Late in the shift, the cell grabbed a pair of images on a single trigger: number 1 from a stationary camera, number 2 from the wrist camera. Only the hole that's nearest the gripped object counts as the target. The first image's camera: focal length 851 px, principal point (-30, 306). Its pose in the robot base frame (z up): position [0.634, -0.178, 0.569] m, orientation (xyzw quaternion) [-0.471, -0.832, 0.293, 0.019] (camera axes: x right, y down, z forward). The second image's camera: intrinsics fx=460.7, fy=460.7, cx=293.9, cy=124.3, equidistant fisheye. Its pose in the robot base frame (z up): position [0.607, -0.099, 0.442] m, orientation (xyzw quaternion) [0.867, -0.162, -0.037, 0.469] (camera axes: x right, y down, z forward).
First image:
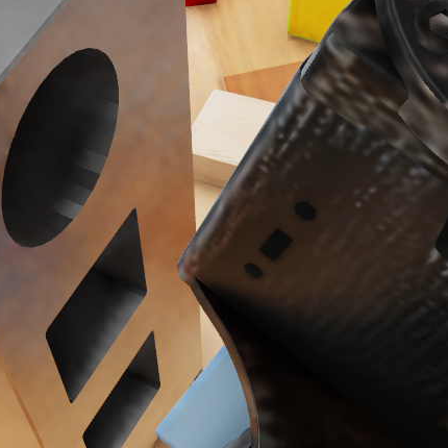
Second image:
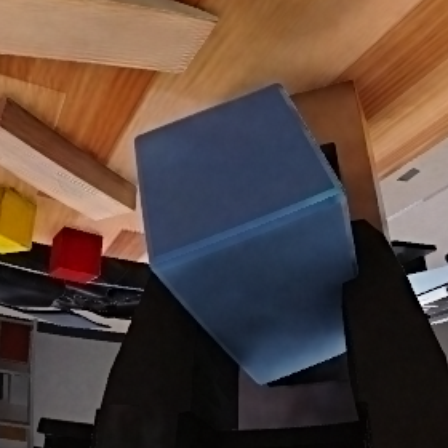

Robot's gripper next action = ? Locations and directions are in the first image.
Swing the gripped object's tail end 12° up in the image and 9° toward the camera, pivoting on its leading end. Twist it 18° clockwise, as seen from its tail end. Move the gripped object 2.1 mm up in the image. Then push it straight in.
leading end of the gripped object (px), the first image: (206, 373)
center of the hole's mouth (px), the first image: (101, 310)
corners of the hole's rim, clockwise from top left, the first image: (135, 205), (147, 292), (70, 405), (44, 333)
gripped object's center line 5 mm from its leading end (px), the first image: (228, 390)
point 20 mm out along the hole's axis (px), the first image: (191, 353)
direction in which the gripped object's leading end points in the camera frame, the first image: [-0.74, -0.60, 0.31]
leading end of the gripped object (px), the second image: (294, 316)
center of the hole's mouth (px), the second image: (311, 331)
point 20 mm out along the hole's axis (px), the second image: (292, 323)
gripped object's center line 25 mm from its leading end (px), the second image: (272, 273)
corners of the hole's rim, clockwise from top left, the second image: (260, 289), (355, 274), (369, 375), (267, 387)
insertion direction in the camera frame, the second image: [0.29, 0.51, 0.81]
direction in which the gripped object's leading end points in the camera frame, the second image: [0.18, 0.71, 0.68]
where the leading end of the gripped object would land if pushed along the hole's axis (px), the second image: (317, 327)
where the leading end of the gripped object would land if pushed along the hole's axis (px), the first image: (97, 320)
